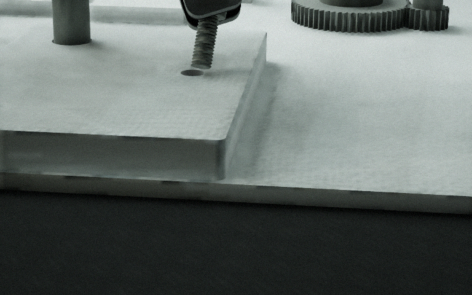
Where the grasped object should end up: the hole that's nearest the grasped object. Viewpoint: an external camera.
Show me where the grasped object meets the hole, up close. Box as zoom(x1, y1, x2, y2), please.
zoom(160, 0, 260, 100)
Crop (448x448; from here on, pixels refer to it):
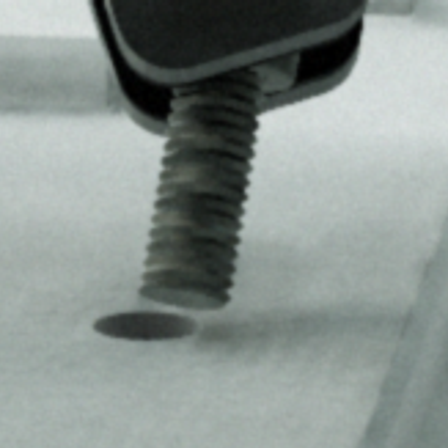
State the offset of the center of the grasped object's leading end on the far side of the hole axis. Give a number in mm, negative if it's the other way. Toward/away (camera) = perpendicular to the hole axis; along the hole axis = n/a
-1.3
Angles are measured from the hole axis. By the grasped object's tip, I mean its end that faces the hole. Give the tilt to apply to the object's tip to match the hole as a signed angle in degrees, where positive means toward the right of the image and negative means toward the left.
+10°
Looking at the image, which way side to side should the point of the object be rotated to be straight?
Right
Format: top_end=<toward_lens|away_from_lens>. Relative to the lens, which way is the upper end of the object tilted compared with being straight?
top_end=away_from_lens
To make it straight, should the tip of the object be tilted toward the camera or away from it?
The tip should be tilted 27° away from the camera.
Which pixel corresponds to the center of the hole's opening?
[147, 324]
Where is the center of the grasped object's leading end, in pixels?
[184, 299]
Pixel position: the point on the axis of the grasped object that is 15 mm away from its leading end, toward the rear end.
[213, 128]
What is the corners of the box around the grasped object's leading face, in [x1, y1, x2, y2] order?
[138, 287, 230, 311]
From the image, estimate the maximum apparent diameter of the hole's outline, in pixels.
106 px
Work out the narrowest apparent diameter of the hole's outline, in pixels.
28 px
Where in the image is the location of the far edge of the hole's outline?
[147, 310]
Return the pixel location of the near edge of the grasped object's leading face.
[188, 290]
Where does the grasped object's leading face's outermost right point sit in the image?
[230, 306]
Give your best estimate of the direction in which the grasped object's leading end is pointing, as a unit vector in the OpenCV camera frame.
[-0.16, 0.98, -0.13]
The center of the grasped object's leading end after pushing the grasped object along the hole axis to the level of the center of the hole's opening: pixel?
[184, 328]
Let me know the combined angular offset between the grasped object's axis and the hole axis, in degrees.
28 degrees
